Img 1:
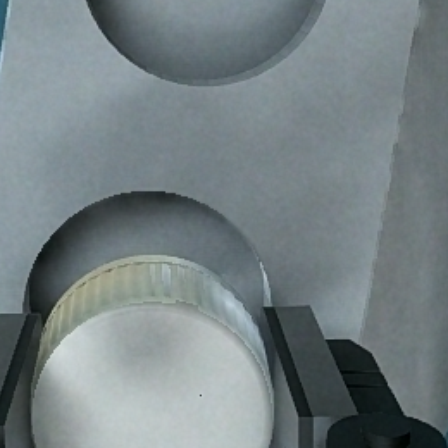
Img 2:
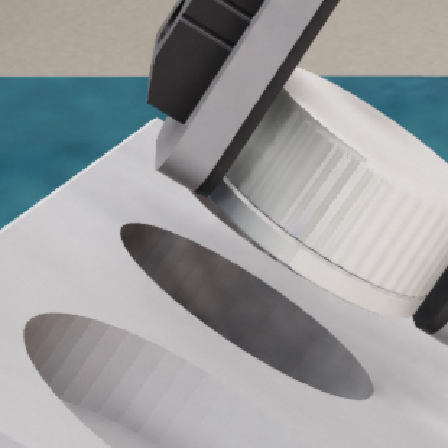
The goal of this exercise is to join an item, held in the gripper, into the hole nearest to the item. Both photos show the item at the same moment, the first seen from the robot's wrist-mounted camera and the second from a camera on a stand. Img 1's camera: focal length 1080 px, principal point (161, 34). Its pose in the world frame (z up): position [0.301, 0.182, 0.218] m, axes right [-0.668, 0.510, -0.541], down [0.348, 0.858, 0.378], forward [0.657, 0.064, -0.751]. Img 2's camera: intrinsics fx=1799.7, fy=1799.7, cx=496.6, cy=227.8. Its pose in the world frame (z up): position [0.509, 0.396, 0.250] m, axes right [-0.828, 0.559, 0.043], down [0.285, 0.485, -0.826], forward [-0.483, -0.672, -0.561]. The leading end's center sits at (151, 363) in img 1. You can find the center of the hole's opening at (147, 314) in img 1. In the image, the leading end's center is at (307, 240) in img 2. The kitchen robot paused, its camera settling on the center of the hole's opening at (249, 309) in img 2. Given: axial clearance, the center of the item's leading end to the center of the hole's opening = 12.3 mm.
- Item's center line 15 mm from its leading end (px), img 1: (152, 413)
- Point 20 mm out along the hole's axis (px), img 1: (148, 361)
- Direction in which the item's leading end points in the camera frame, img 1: [-0.02, -0.13, 0.99]
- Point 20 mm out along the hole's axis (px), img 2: (336, 182)
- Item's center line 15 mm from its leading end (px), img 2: (374, 144)
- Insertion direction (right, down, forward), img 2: [-0.57, 0.81, 0.11]
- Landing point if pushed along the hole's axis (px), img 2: (253, 319)
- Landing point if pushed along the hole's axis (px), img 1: (150, 334)
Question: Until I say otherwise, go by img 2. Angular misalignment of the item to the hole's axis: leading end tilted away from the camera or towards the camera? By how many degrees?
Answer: Away, 4 degrees
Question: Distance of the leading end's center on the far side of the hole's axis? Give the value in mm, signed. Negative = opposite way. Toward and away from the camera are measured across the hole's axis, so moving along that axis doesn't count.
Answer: -3
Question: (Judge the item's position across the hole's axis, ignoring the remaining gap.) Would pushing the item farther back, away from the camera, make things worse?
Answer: No
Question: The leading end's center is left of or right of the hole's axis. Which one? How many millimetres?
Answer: Right, 1 mm
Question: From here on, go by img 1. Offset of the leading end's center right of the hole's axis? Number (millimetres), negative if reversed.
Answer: 0
